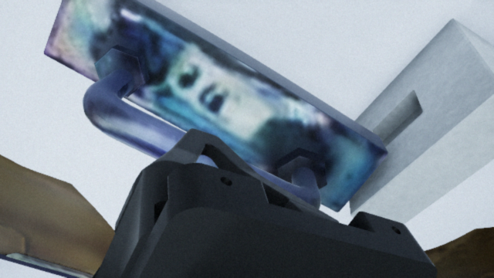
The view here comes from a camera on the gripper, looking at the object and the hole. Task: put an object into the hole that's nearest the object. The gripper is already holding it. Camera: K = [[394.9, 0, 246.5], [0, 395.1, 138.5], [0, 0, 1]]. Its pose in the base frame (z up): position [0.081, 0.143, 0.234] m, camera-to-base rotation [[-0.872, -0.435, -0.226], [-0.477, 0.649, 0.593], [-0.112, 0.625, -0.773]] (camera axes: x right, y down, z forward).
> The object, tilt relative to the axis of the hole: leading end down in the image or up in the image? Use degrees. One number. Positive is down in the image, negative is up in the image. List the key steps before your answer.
Leading end at x=360, y=175
50 mm back along its center line: x=290, y=136
If it were straight, that would be at x=290, y=140
The difference has a component of 2.1 px up in the image
At about 1.71 px/mm, that's 2.1 / 1.71 = 1.2 mm
Its rear end leans asin(1.2 / 50) = 1° that way, so its leading end points down in the image
Final answer: 1

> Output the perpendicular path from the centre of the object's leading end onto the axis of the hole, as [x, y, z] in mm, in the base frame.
[0.0, -25.6, -20.3]

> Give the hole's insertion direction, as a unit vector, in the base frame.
[-1.00, 0.00, 0.00]

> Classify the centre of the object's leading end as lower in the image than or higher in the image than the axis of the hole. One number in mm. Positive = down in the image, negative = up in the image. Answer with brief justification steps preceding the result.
Leading end at x=360, y=175, hole at x=387, y=129
Gap along the axis ≈ 2.8 mm
Pushed straight in, it lands at x=364, y=177
Its miss has a component of 53.3 px down in the image
Scale that way ≈ 1.65 px/mm
Offset = 53.3 / 1.65 = 32.3 mm
Final answer: 32.3

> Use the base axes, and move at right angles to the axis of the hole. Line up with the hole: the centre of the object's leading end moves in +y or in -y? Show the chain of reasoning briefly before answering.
Move down in the image ≈ -32.3 mm, along [0.00, 0.86, 0.51]
Move away from the camera ≈ 4.6 mm, along [0.00, 0.51, -0.86]
y: -32.3 × 0.86 + 4.6 × 0.51 = -25.4 mm
Final answer: -y

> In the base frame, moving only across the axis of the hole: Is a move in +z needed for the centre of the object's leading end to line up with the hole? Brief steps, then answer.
Move down in the image ≈ -32.3 mm, along [0.00, 0.86, 0.51]
Move away from the camera ≈ 4.6 mm, along [0.00, 0.51, -0.86]
z: -32.3 × 0.51 + 4.6 × -0.86 = -20.4 mm
Final answer: No

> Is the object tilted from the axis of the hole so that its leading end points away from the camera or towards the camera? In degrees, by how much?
5° towards

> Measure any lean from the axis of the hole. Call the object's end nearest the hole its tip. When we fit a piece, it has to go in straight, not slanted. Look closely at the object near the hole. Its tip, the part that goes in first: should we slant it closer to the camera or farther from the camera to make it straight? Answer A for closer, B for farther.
B

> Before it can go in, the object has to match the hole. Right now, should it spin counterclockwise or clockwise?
clockwise

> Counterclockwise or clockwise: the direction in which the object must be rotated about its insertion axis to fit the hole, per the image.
clockwise
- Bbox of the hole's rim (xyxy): [358, 88, 423, 168]
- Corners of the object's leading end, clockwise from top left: x=381, y=137, x=390, y=153, x=339, y=214, x=335, y=194
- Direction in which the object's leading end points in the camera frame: [0.87, 0.47, 0.14]
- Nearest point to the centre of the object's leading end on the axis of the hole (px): x=383, y=127
